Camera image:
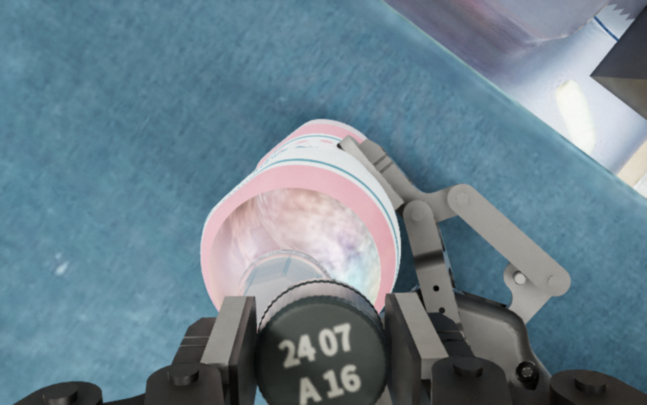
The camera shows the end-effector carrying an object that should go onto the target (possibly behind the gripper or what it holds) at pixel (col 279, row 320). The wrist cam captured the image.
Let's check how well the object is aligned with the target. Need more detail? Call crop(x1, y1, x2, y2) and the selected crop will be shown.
crop(150, 85, 470, 405)
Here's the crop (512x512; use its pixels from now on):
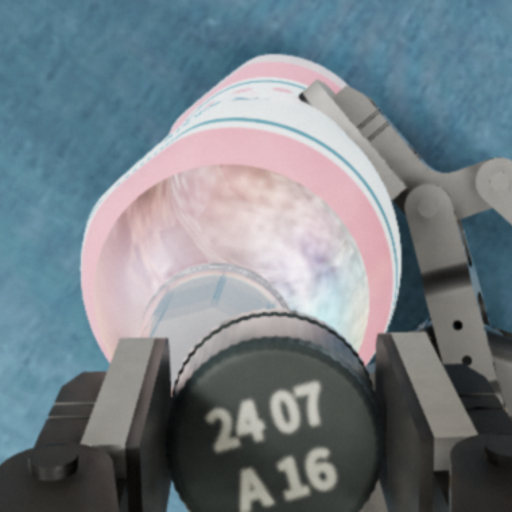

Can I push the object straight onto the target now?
Not yet. Swing the object's back end 3° left and 8° away from the camera, pivoting on its leading end. Shift the object 11.0 mm left. Then guide it straight on.
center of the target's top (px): (206, 377)
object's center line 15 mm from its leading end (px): (275, 439)
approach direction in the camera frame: [0.05, -0.21, 0.98]
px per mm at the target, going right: 6.4
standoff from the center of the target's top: 4.6 mm
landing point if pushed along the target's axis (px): (274, 396)
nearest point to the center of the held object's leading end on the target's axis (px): (203, 388)
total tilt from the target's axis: 9°
